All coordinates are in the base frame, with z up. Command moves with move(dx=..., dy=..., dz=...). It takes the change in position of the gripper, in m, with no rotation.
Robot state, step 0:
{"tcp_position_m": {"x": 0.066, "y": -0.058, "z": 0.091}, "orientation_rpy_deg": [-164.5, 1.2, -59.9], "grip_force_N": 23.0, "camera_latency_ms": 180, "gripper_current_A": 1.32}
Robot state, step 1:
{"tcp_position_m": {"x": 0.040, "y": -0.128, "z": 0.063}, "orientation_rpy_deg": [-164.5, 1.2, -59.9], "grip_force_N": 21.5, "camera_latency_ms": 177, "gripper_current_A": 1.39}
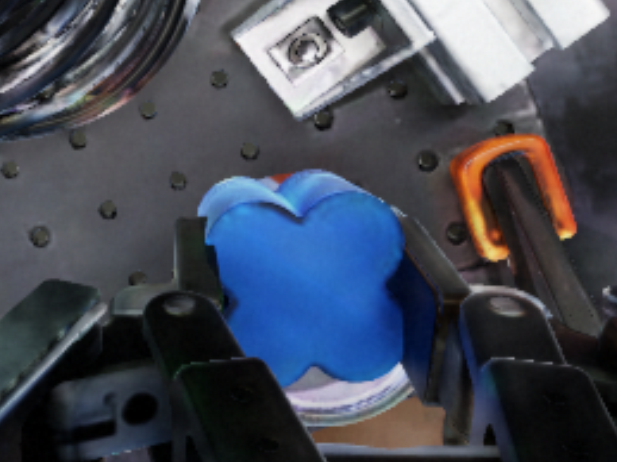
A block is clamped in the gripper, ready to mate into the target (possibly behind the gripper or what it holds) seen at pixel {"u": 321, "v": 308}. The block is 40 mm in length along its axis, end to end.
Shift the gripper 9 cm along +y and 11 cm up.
move(dx=0.000, dy=0.090, dz=0.110)
